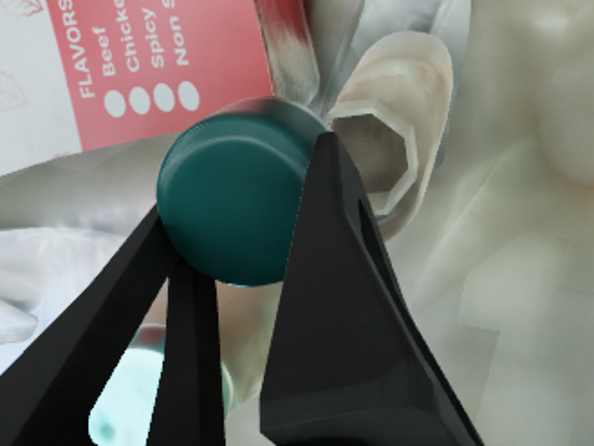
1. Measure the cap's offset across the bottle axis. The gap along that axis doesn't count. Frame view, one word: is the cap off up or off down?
up
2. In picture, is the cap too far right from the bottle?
No
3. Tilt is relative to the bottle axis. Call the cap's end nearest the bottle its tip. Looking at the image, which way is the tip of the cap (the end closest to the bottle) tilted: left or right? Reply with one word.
right
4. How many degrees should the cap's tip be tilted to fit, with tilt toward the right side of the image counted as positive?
-3°
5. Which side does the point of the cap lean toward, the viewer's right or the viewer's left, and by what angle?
The viewer's right, 3°
